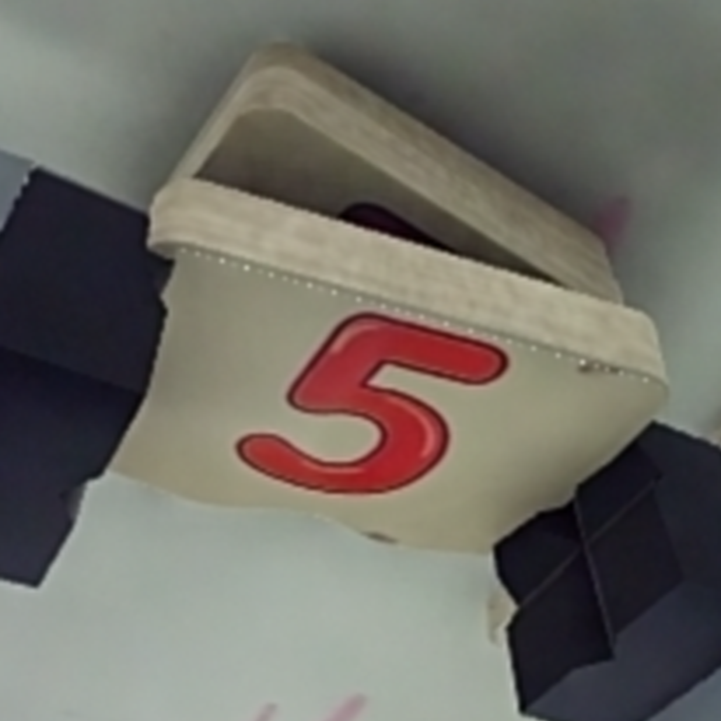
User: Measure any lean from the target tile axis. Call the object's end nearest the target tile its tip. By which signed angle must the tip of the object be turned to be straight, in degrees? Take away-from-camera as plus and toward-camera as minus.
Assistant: +7°

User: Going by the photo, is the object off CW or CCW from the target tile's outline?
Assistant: It's off 16° CCW.

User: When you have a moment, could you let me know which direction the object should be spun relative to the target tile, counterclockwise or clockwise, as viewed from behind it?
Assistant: Clockwise

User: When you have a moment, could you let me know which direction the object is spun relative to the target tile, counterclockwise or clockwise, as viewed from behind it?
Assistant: Counterclockwise

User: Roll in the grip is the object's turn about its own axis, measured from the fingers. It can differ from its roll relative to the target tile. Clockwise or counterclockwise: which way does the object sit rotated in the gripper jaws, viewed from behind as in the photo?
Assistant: Counterclockwise
